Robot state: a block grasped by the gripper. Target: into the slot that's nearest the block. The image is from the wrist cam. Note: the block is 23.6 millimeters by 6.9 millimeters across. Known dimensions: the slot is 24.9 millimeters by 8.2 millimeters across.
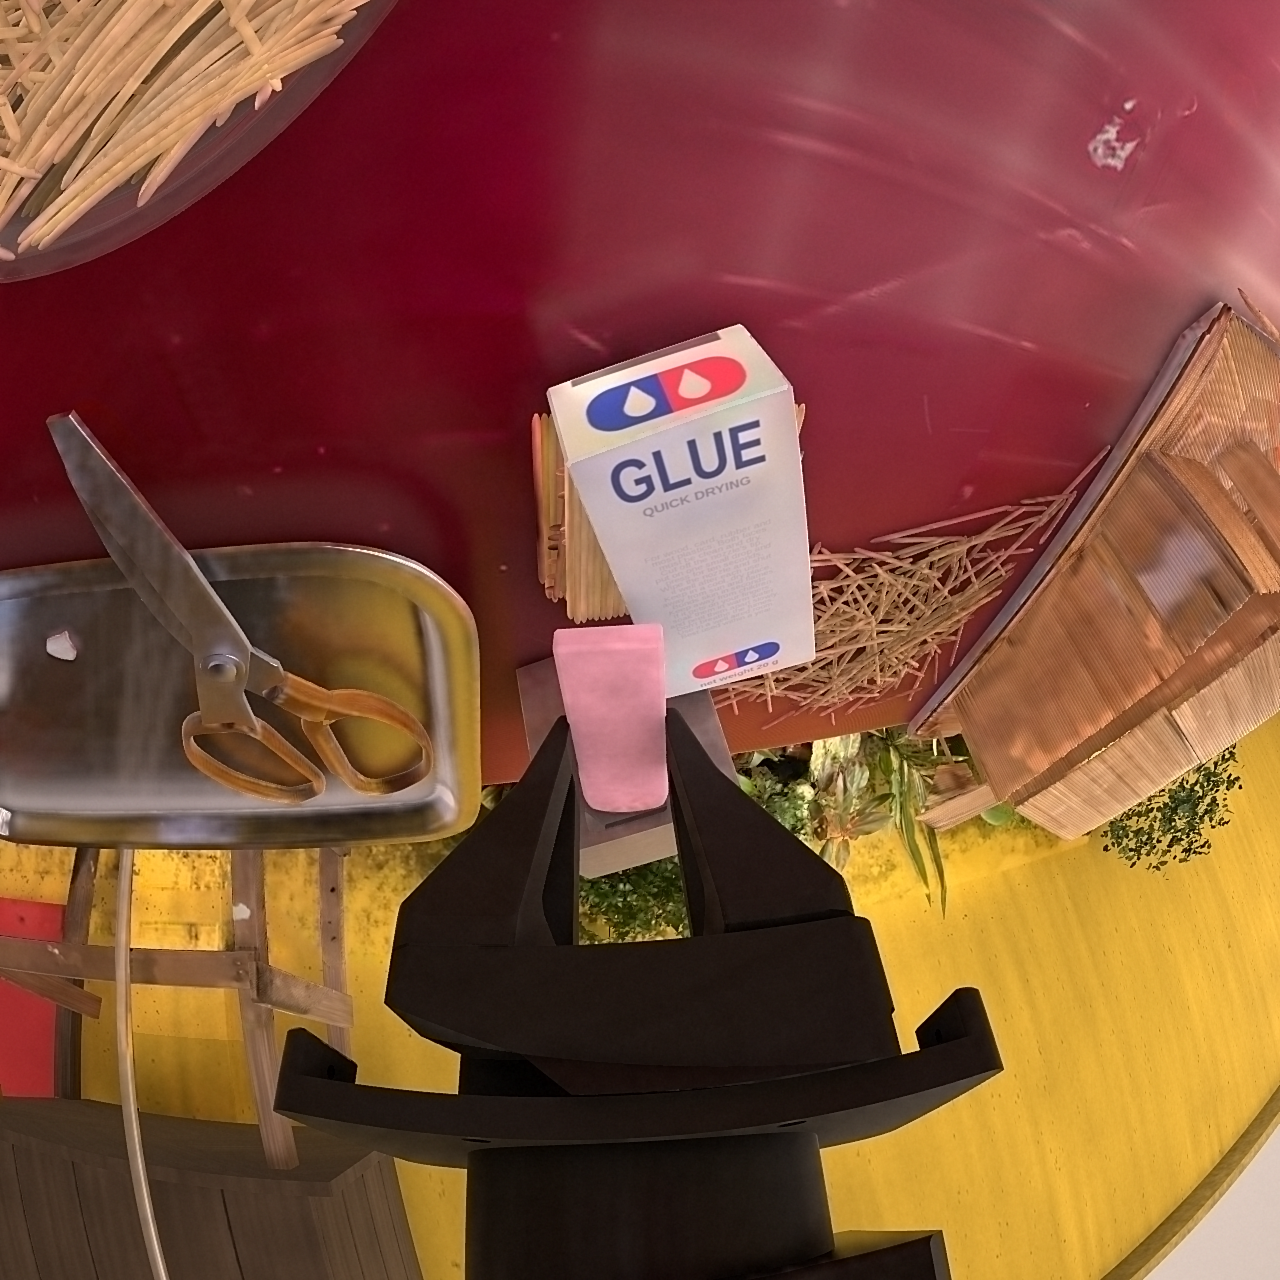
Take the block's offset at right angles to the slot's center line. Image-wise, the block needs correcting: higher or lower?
Lower

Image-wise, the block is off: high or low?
High

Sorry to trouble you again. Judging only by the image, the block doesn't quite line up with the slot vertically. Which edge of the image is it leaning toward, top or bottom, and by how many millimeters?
Top, 0.6 mm

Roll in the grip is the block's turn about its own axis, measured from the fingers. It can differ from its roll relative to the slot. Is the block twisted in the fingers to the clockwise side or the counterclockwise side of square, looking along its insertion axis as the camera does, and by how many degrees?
the clockwise side, 2 degrees

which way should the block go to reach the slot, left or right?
left

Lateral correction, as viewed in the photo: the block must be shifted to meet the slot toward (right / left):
Left

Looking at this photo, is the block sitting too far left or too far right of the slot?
It's sitting too far right.

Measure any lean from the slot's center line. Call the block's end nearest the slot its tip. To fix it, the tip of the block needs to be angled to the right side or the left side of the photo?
It needs to be angled to the right side.

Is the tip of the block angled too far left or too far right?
Too far left

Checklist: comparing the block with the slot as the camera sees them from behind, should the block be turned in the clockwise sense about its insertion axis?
No

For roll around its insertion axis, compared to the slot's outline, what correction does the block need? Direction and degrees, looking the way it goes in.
Counterclockwise 9°

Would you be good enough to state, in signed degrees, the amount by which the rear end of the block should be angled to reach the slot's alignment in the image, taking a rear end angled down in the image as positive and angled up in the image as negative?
+17°
